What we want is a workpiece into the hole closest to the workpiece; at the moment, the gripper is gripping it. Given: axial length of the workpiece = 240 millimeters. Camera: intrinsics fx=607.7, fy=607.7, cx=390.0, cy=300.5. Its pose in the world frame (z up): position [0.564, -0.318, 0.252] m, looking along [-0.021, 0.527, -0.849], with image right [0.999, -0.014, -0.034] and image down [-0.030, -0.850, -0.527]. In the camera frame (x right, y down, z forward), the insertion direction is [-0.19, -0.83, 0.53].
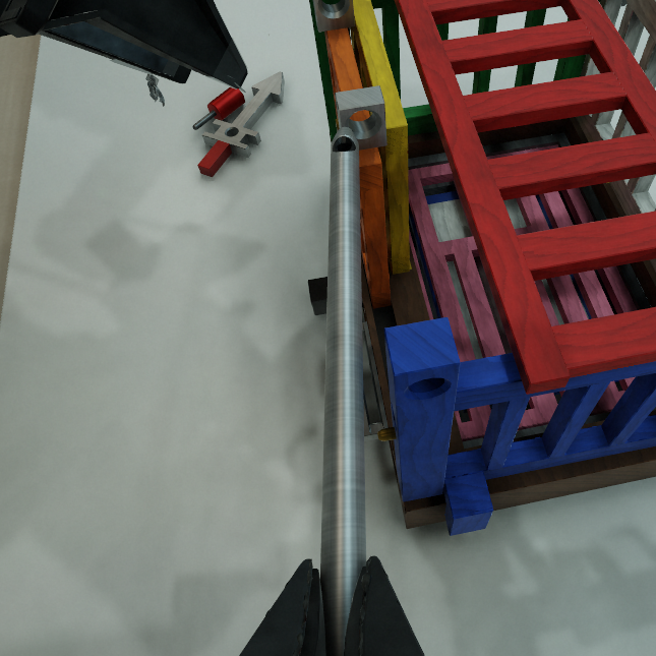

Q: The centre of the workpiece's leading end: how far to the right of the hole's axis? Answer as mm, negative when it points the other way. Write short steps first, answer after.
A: Leading end at [344, 132], hole at [363, 124]
Gap along the axis ≈ 7.4 mm
Pushed straight in, it lands at [341, 115]
Its miss has a component of 19.6 px to the left
Scale that way ≈ 3.32 px/mm
Offset = 19.6 / 3.32 = 5.9 mm
Answer: -5.9

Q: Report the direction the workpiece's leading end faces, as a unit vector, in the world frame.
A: [-0.03, 1.00, -0.09]

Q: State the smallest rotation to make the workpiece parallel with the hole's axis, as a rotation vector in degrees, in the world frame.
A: [5, 1, 8]

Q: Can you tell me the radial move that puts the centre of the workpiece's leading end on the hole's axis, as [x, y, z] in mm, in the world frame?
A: [6.2, 1.1, -4.6]

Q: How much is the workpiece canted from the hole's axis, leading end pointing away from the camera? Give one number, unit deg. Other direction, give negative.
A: +5

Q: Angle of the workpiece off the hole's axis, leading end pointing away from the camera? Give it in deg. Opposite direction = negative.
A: +5

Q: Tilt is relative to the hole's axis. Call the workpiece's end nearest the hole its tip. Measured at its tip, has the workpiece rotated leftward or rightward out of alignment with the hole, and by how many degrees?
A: Rightward, 8°

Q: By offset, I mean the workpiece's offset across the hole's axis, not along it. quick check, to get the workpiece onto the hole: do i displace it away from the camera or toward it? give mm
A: away from the camera, 5.1 mm

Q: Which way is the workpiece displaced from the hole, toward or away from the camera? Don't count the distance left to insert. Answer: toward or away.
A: toward
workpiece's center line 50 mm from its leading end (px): [344, 263]
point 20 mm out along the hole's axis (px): [374, 171]
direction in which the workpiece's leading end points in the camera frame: [-0.04, -0.80, 0.60]
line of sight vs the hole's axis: 42 deg
